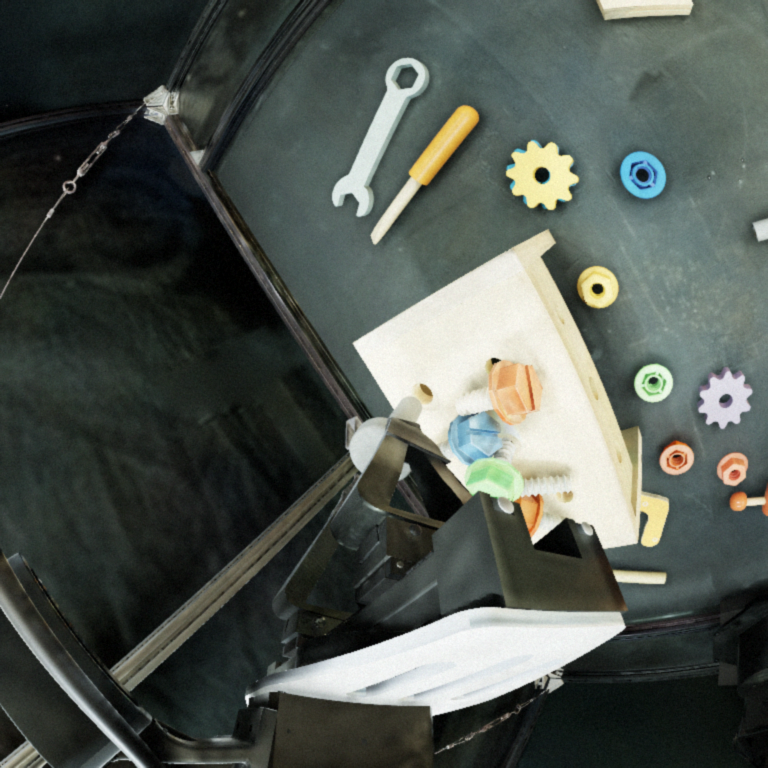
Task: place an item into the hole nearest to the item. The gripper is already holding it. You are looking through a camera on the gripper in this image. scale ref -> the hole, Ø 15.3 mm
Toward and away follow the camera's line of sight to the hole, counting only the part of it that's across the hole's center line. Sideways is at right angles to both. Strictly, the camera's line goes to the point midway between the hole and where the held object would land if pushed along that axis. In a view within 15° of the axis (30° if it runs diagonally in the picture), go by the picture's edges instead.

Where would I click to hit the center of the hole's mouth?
(422, 394)
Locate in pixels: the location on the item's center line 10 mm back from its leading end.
(406, 414)
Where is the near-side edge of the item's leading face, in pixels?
(418, 399)
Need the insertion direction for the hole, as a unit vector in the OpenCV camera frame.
[0.53, -0.44, 0.73]
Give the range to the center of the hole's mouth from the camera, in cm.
24.3 cm
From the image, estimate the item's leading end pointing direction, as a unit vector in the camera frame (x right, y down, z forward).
[0.33, -0.38, 0.86]
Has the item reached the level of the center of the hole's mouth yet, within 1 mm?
no
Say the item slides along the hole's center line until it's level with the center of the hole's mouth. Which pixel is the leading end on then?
(426, 391)
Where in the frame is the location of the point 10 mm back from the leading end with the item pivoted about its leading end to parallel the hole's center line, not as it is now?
(402, 415)
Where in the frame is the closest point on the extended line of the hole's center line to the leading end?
(406, 409)
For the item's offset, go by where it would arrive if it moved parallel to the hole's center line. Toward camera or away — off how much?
4.1 mm toward the camera.
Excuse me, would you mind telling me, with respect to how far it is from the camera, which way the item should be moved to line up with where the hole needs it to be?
Farther from the camera
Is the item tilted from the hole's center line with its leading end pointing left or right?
left
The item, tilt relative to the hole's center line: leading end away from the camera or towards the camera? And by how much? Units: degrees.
12.6 degrees away
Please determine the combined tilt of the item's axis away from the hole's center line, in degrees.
14.1
